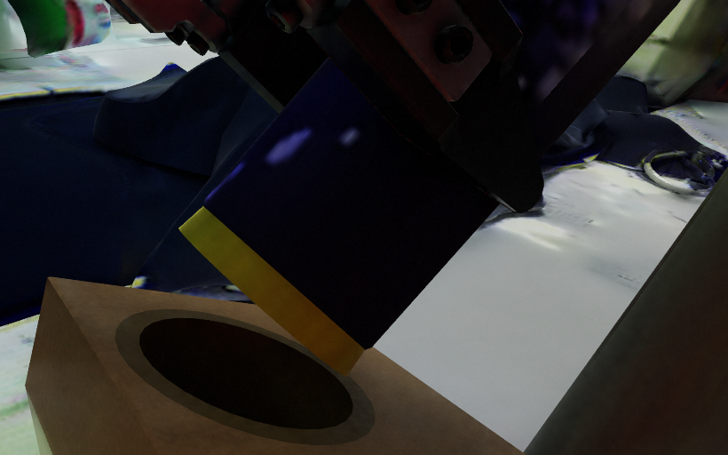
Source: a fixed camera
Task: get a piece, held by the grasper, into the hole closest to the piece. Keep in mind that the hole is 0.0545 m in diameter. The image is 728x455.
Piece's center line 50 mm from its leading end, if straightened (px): [340, 88]

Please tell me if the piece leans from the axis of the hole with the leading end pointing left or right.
Left

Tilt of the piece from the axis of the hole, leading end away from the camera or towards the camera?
Towards

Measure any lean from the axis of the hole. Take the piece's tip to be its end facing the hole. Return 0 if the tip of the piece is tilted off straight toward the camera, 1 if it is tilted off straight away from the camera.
0
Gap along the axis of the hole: 15.2 mm
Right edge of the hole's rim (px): [353, 404]
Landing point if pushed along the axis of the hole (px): [243, 356]

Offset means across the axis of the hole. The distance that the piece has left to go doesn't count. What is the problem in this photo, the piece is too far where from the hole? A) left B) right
A
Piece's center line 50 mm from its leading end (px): [407, 139]

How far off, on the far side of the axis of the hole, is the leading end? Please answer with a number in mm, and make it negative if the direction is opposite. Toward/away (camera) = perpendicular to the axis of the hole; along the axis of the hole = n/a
5.2
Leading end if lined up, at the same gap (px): [268, 310]
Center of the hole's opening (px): [248, 366]
